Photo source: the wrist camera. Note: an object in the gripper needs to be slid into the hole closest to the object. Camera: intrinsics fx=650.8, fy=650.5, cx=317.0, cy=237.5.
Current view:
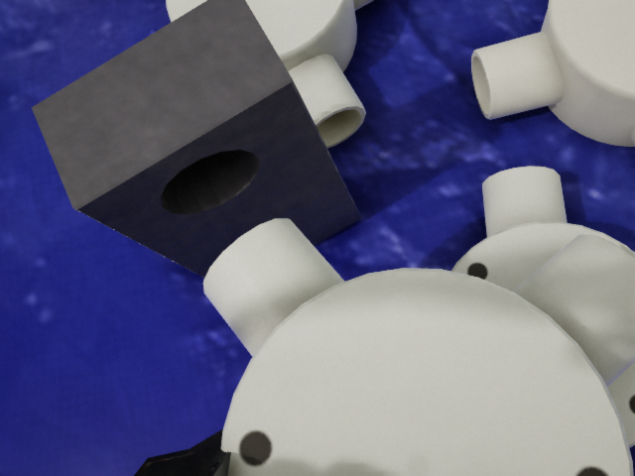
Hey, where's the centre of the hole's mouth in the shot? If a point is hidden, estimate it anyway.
(211, 183)
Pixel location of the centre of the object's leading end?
(248, 256)
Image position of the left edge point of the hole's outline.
(162, 207)
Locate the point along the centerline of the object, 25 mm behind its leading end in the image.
(320, 343)
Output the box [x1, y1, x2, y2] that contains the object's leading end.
[201, 216, 293, 293]
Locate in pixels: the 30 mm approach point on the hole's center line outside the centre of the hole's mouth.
(265, 290)
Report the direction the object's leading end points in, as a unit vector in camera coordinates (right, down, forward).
[-0.63, -0.72, 0.31]
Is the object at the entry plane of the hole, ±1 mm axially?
no
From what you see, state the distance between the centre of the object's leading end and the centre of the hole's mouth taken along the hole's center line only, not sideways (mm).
24
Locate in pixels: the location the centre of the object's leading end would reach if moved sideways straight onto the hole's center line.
(253, 265)
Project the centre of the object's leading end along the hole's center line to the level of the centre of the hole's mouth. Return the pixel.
(205, 171)
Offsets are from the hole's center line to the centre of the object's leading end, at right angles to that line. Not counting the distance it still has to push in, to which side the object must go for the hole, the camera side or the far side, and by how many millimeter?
To the far side, 7 mm.
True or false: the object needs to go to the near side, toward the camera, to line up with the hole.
False
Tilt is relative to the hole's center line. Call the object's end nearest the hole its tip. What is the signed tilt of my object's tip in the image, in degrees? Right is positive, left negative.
-12°
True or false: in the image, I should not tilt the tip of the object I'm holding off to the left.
True
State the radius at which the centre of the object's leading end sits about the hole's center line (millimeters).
7
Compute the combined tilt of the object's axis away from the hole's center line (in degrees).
12
